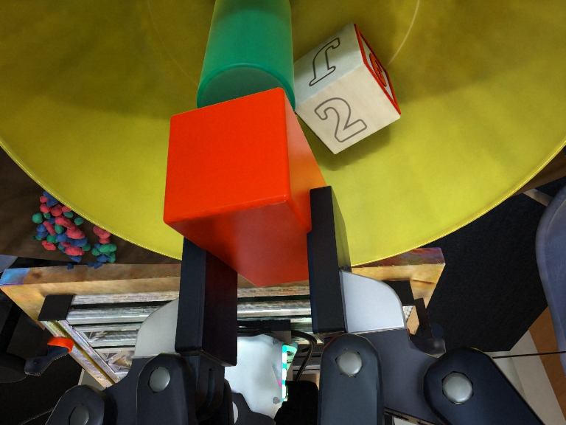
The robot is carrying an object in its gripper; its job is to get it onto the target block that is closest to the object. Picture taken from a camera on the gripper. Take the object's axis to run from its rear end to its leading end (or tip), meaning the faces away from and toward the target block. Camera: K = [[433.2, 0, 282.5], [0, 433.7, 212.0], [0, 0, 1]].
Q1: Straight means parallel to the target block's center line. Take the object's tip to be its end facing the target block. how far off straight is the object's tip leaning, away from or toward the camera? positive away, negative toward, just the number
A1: -15°

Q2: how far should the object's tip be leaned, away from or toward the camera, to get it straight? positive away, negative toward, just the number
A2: +15°

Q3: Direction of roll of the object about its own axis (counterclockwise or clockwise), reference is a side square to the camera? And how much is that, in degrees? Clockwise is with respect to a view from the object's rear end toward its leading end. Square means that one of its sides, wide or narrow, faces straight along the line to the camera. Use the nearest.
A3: Counterclockwise, 17°

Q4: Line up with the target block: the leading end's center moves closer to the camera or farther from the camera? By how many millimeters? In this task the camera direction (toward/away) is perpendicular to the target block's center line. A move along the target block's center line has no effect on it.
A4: Closer, 11.6 mm

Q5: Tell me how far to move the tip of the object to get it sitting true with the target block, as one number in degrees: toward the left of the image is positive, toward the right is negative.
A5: -3°

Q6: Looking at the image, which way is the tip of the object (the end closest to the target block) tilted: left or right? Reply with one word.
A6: left
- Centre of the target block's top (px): (246, 109)
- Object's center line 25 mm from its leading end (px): (269, 239)
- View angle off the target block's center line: 37°
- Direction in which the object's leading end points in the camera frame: [-0.06, -0.91, 0.42]
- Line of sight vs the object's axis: 58°
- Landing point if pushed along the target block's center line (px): (265, 141)
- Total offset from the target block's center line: 13.0 mm
